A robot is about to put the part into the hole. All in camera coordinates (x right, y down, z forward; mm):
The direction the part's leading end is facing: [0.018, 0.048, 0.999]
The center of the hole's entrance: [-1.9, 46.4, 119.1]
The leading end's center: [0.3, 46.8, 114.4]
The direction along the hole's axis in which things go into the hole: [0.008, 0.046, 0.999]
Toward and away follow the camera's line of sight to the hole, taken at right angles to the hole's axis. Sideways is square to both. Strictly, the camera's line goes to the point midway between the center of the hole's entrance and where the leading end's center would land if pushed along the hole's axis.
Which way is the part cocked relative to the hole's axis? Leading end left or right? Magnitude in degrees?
1° right
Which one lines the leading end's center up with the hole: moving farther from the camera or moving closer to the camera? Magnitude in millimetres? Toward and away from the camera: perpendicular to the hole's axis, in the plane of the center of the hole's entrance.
0.6 mm closer
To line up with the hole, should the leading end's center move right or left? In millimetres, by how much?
2.2 mm left
